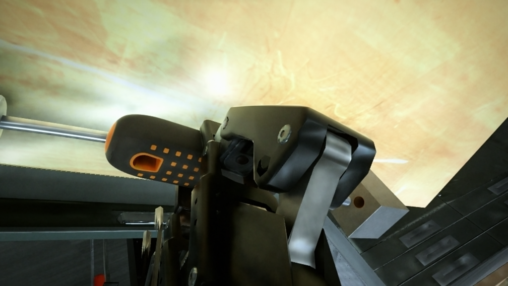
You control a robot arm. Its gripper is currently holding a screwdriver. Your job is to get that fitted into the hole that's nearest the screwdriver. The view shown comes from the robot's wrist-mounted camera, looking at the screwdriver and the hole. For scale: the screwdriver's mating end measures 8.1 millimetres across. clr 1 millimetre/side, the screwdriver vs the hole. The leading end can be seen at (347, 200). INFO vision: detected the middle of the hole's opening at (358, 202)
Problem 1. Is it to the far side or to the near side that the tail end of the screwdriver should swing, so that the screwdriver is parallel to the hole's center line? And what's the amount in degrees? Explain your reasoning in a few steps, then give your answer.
Leading end at (347, 200)
50 mm back along its center line: (302, 188)
If it were straight, that would be at (306, 194)
The difference has a component of 5.6 px to the far side
At about 1.06 px/mm, that's 5.6 / 1.06 = 5.3 mm
Its tail end leans asin(5.3 / 50) = 6° that way, so its leading end points to the near side
Answer: near side, 6 degrees

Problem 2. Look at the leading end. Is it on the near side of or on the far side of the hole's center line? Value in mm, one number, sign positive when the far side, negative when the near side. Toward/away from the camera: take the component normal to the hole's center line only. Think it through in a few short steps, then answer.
Leading end at (347, 200), hole at (358, 202)
Gap along the axis ≈ 20.7 mm
Pushed straight in, it lands at (361, 203)
Its miss has a component of 2.2 px to the near side
Scale that way ≈ 1.07 px/mm
Offset = 2.2 / 1.07 = 2.1 mm
Answer: -2.1

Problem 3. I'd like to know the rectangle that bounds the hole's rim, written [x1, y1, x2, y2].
[353, 196, 364, 208]

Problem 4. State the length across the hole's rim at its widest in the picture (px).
12 px

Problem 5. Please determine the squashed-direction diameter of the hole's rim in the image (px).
11 px

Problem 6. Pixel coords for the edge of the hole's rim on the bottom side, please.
(358, 208)

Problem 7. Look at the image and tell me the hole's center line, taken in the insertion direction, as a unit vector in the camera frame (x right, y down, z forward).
[0.78, 0.22, 0.59]

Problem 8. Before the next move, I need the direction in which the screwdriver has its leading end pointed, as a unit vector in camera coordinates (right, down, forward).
[0.82, 0.28, 0.49]

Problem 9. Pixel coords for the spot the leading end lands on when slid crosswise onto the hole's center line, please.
(345, 199)

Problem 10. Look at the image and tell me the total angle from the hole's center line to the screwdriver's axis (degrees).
7 degrees
